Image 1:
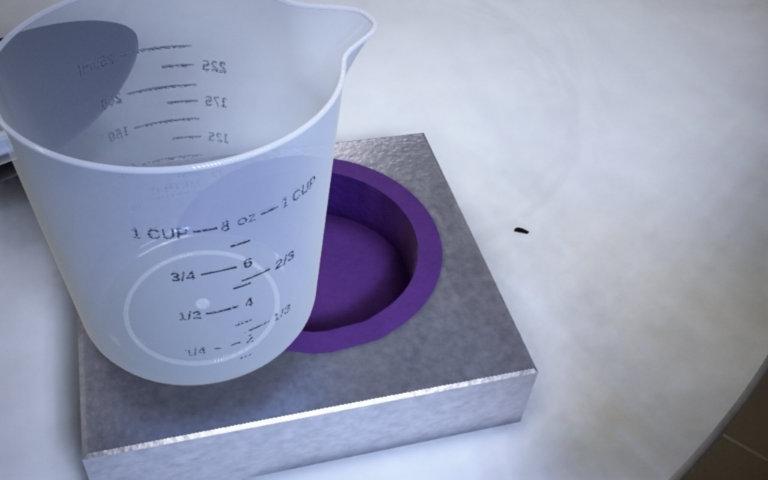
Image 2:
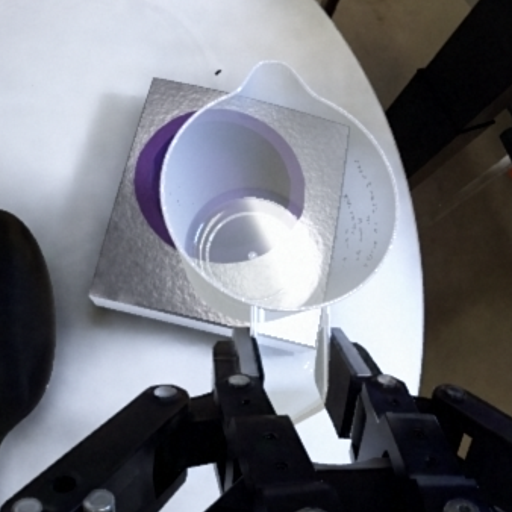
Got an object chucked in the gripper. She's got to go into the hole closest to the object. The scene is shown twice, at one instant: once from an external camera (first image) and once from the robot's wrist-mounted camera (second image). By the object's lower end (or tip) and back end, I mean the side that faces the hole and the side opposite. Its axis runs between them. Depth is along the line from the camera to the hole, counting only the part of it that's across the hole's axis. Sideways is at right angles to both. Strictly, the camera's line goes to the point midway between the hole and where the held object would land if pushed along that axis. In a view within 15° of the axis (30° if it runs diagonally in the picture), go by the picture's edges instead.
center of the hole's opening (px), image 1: (308, 243)
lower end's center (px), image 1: (202, 305)
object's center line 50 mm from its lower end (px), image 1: (186, 178)
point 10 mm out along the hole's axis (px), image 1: (309, 222)
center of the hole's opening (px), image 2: (221, 181)
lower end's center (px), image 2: (252, 256)
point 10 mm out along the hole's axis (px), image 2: (223, 173)
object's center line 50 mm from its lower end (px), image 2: (268, 223)
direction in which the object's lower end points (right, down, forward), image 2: [0.03, 0.10, 0.99]
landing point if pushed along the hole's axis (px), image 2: (251, 258)
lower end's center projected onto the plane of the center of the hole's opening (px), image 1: (203, 314)
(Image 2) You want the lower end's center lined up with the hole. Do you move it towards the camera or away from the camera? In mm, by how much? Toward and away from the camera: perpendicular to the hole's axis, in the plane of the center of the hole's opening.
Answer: away, 33.0 mm
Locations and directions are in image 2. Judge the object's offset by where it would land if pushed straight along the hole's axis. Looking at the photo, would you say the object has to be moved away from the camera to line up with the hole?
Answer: Yes
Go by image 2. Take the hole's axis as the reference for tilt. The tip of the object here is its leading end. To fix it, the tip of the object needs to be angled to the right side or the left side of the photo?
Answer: It needs to be angled to the left side.
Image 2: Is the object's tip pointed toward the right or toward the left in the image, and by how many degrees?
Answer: Toward the right, 3°
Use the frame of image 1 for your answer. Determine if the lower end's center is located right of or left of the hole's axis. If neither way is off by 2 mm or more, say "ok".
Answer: left
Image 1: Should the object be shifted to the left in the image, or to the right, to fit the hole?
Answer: It should be shifted to the right.
